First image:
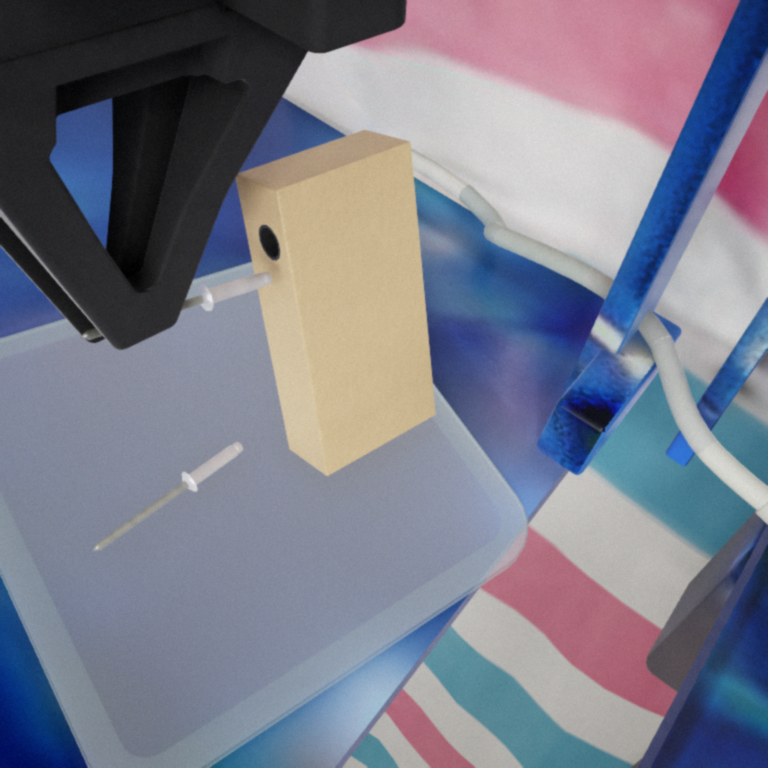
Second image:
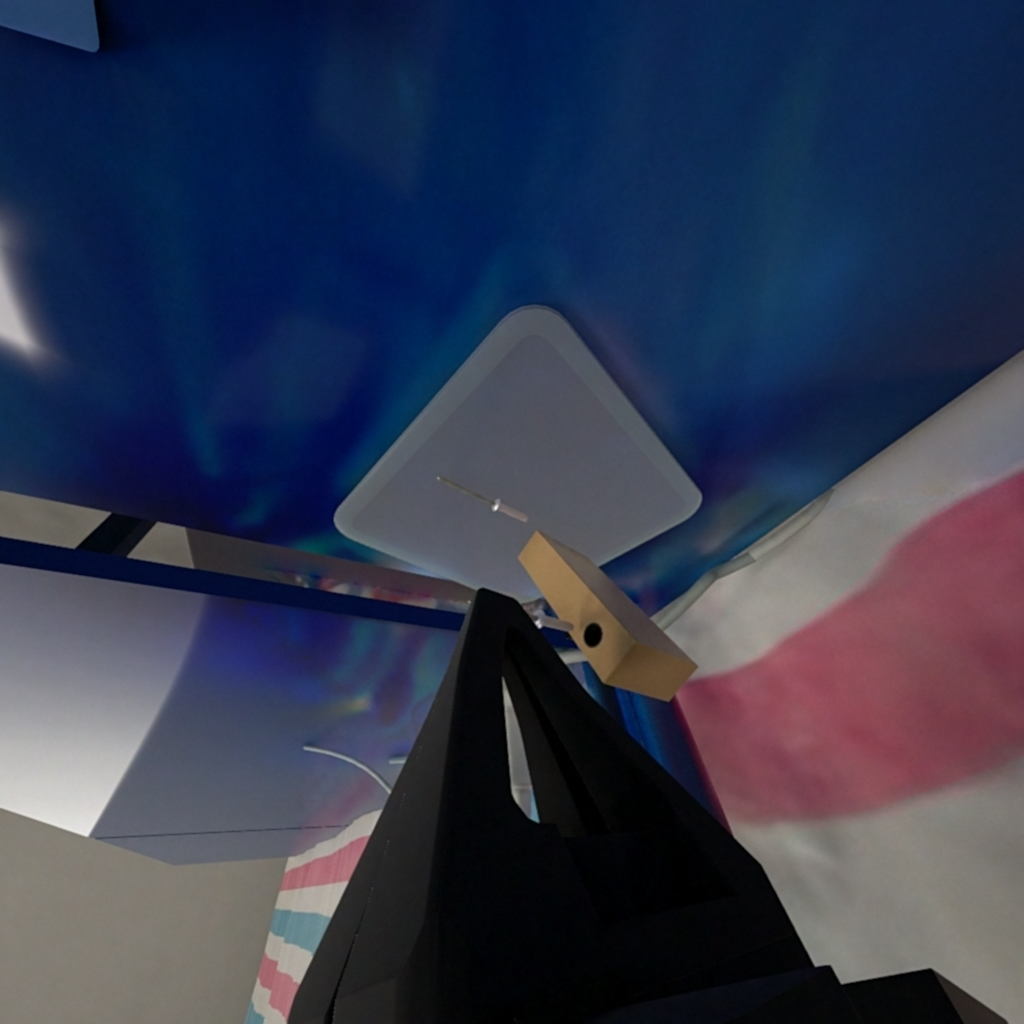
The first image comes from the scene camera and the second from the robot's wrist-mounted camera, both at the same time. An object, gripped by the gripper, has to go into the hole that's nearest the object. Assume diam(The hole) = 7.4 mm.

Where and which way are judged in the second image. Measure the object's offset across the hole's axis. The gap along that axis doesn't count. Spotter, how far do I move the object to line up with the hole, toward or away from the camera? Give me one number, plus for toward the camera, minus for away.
+7.4 mm
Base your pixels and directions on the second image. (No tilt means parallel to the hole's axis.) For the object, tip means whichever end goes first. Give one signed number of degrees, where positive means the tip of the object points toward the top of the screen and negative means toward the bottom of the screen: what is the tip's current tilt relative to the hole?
4.2
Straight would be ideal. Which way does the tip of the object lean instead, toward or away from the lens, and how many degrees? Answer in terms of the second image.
Away from the lens, 4.5°
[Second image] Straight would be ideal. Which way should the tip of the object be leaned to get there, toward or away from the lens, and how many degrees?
Toward the lens, 4.5°
